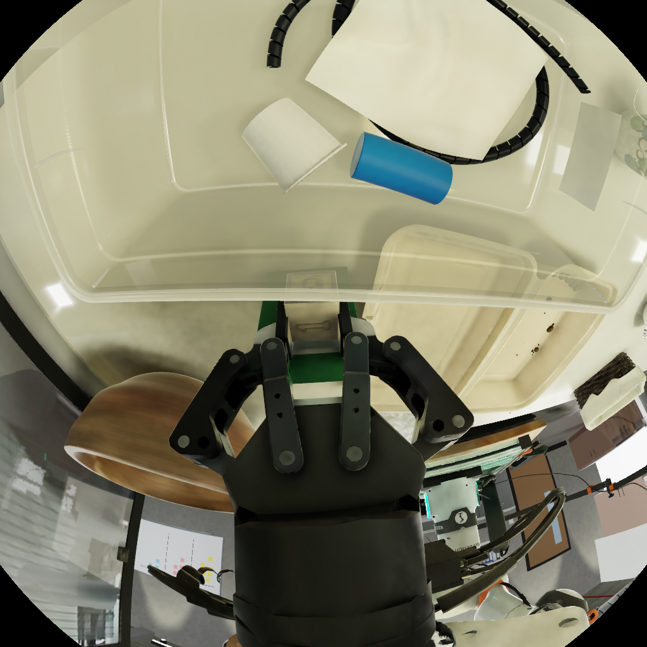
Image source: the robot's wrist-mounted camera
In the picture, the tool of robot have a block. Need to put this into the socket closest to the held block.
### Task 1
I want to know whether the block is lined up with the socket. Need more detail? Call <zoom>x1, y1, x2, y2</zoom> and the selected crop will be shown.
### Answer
<zoom>260, 290, 360, 390</zoom>
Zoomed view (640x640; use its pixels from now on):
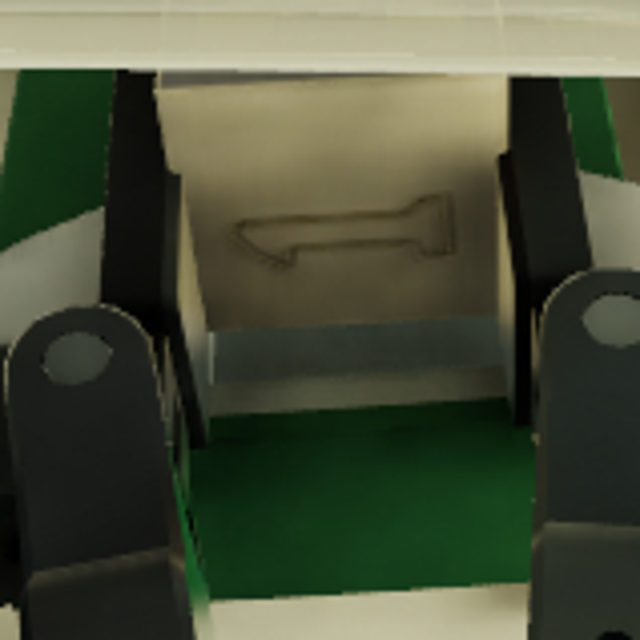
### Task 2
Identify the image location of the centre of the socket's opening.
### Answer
(349, 251)
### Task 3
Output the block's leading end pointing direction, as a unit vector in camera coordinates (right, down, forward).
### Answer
[0.04, 0.71, 0.70]
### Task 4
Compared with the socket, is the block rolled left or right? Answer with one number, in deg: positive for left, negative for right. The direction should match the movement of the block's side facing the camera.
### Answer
0.4
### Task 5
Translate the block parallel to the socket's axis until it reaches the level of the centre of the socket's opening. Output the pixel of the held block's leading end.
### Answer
(352, 238)
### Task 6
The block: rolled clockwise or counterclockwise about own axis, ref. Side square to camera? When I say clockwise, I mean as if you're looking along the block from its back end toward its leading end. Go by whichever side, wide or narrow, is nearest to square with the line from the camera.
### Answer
clockwise
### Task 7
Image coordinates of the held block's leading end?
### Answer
(349, 216)
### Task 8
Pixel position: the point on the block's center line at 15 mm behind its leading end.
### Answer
(340, 102)
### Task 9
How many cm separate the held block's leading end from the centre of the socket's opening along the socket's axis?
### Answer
0.31 cm
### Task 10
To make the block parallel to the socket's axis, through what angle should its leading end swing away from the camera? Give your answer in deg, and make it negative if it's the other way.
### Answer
-0.6
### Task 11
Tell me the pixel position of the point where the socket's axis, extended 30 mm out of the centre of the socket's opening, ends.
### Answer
(327, 12)
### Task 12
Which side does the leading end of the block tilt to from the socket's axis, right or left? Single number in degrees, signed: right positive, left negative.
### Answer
-0.3
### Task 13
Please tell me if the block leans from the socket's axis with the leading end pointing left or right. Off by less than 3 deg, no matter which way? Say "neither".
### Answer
neither
